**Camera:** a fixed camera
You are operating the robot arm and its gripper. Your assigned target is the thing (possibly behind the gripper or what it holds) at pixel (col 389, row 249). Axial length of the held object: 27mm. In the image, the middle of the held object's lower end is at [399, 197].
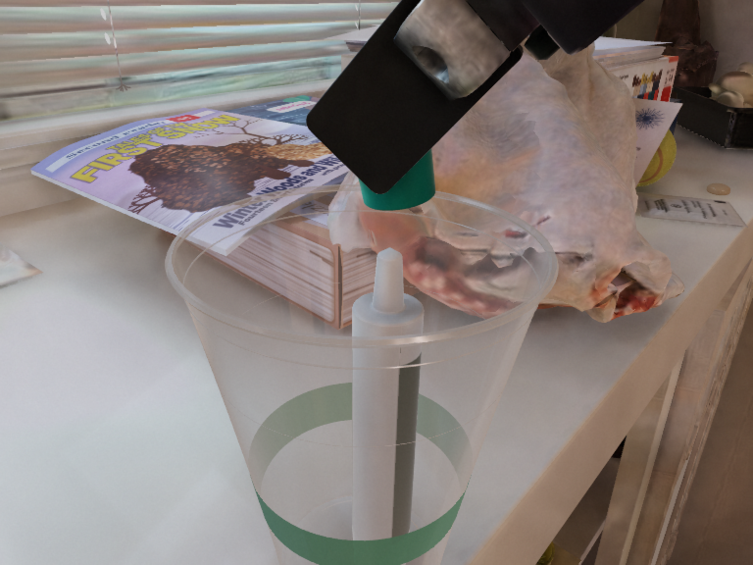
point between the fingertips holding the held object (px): [361, 143]
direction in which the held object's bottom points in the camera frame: [0.17, 0.89, 0.42]
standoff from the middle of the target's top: 13.0 mm
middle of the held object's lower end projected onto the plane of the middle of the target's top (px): [397, 250]
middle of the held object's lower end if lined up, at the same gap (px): [391, 197]
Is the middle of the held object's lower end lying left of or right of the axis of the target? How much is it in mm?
right, 1.9 mm
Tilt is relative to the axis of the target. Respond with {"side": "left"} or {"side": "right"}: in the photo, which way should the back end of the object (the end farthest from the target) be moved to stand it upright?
{"side": "right"}
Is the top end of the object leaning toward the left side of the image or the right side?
Left side
